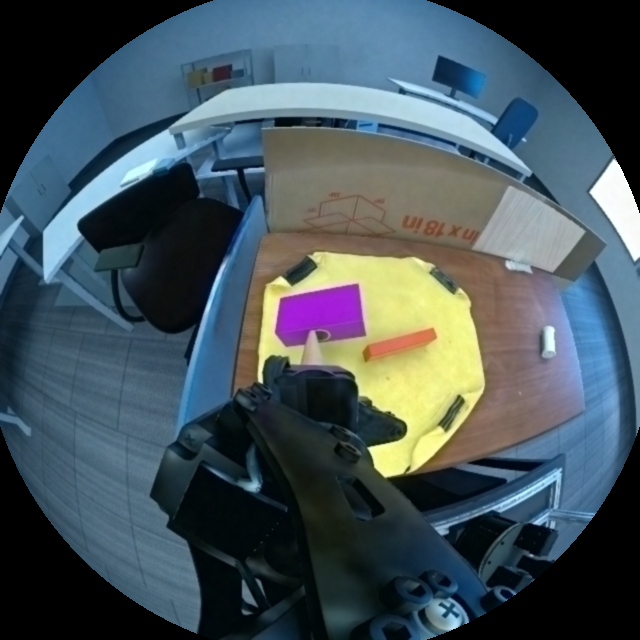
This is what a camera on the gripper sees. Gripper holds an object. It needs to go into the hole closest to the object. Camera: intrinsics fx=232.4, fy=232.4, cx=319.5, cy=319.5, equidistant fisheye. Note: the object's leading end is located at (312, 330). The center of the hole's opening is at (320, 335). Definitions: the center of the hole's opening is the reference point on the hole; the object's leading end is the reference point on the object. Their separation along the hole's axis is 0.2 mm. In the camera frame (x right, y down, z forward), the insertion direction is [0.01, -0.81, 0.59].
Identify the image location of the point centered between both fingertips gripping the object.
(311, 406)

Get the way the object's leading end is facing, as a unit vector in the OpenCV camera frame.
[0.02, -0.89, 0.46]

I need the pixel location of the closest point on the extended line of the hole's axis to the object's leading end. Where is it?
(320, 335)

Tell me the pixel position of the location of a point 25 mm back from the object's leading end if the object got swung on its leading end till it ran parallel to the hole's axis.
(311, 357)

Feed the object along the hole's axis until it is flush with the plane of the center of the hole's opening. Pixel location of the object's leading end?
(312, 330)

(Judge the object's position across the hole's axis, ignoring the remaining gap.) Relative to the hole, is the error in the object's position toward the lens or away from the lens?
Toward the lens

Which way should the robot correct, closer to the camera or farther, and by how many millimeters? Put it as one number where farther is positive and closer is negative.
+7.9 mm
